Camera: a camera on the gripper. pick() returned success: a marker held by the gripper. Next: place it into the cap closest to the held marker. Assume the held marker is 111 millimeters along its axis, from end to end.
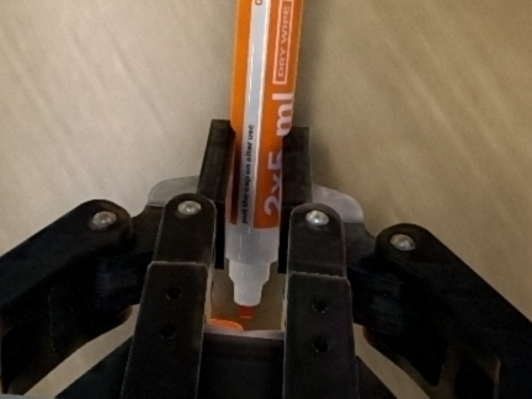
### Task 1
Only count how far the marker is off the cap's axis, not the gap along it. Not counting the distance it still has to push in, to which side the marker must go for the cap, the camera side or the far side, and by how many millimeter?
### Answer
To the far side, 2 mm.
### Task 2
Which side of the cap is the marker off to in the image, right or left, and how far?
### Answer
Right, 8 mm
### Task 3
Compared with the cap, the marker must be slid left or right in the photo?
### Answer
Left
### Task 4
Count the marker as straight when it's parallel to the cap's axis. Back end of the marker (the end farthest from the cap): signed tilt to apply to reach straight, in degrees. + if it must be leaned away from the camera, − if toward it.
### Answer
12°
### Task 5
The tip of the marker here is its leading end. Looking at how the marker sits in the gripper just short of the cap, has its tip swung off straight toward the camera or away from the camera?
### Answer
Its tip has swung 12° away from the camera.
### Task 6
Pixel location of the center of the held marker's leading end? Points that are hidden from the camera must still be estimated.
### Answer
(245, 319)
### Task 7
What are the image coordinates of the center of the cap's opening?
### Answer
(217, 325)
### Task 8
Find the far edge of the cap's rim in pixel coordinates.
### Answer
(217, 320)
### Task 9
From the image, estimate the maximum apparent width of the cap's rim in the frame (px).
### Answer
44 px
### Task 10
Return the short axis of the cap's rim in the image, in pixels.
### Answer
11 px
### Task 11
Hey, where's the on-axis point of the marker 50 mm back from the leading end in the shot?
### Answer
(258, 146)
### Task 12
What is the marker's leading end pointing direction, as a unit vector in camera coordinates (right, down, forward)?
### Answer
[-0.08, 1.00, 0.05]
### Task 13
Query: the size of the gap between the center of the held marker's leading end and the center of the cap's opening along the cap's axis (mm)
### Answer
3 mm
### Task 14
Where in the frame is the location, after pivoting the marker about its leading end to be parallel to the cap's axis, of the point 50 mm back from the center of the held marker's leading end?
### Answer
(258, 143)
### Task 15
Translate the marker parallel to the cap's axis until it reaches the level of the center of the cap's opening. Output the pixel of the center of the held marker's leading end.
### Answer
(244, 329)
